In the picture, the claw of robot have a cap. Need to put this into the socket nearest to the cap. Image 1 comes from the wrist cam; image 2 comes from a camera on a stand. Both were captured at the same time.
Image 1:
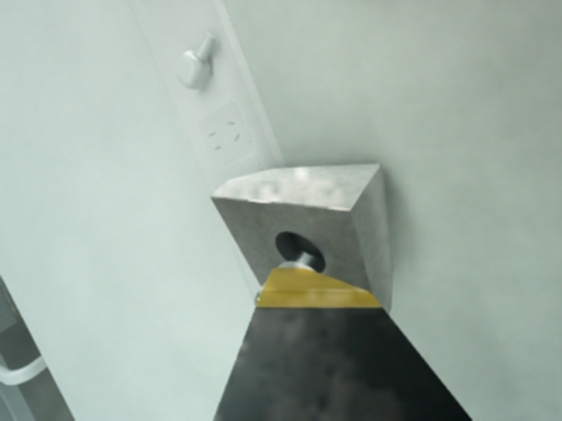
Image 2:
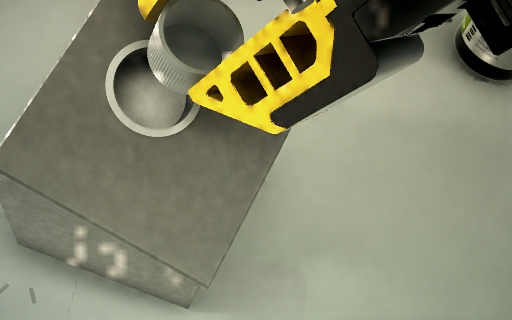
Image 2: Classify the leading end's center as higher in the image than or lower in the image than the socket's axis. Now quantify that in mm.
Higher, 7.7 mm

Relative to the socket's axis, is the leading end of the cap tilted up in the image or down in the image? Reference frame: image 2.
Down
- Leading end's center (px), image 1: (303, 282)
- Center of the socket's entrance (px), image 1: (299, 253)
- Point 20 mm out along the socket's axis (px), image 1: (277, 283)
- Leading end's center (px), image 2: (186, 58)
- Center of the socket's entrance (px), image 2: (155, 87)
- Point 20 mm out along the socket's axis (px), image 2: (171, 74)
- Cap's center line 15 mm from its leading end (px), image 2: (198, 39)
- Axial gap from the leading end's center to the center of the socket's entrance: 14.2 mm
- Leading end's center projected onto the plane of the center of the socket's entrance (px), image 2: (174, 68)
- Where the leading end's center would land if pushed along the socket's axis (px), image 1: (317, 260)
